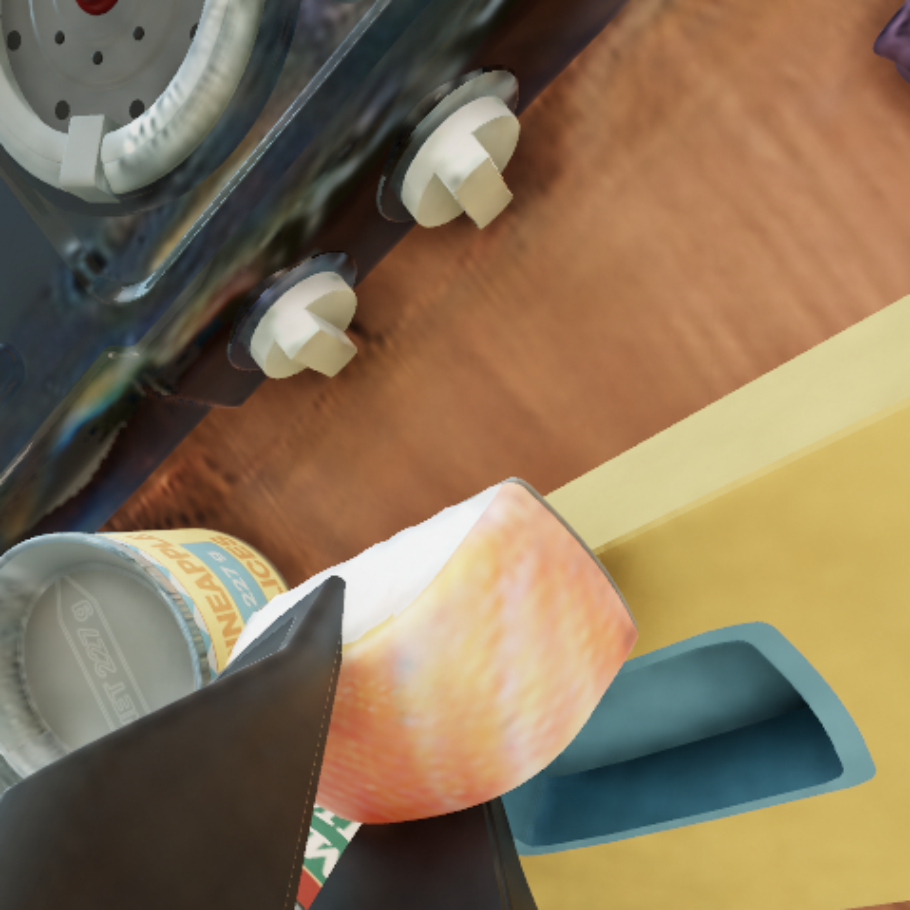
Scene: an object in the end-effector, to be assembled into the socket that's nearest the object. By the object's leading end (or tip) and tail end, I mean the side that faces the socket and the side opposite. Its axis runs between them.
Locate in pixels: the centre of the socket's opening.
(618, 760)
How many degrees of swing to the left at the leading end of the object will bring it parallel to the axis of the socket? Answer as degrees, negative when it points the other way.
+3
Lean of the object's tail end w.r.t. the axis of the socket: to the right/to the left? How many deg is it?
left, 3 deg
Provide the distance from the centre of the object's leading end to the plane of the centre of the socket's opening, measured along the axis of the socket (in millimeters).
5.3 mm
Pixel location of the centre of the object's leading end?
(427, 616)
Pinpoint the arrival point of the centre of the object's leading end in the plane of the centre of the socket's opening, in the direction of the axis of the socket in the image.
(438, 594)
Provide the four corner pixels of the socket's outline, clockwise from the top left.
(422, 746), (751, 627), (861, 777), (526, 853)
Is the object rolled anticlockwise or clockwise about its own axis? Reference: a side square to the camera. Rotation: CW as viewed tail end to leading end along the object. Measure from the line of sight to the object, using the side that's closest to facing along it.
clockwise
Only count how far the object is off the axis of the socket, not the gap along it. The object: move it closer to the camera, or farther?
Farther
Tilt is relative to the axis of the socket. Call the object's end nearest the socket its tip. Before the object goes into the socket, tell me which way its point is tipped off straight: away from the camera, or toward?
Toward
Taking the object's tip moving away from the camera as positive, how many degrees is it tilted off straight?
-4°
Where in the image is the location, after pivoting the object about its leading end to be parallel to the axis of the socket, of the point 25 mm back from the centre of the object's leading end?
(367, 741)
